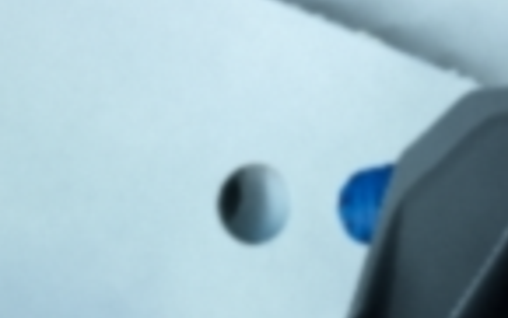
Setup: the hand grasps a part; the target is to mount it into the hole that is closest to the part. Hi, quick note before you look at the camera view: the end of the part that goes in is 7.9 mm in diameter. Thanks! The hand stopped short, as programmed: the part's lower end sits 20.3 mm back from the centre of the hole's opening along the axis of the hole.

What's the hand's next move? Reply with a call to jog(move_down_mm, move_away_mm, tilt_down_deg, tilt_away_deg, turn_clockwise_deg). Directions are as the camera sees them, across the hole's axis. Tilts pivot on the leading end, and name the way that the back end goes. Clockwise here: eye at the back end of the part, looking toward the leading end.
jog(1.7, -3.2, 12, -4, 0)
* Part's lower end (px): [368, 207]
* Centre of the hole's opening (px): [256, 204]
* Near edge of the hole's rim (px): [220, 197]
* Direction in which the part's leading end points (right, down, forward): [-0.58, 0.14, 0.80]
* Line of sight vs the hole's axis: 25 deg
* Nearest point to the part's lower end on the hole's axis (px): [338, 219]
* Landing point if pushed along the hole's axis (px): [284, 193]
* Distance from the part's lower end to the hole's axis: 3.6 mm
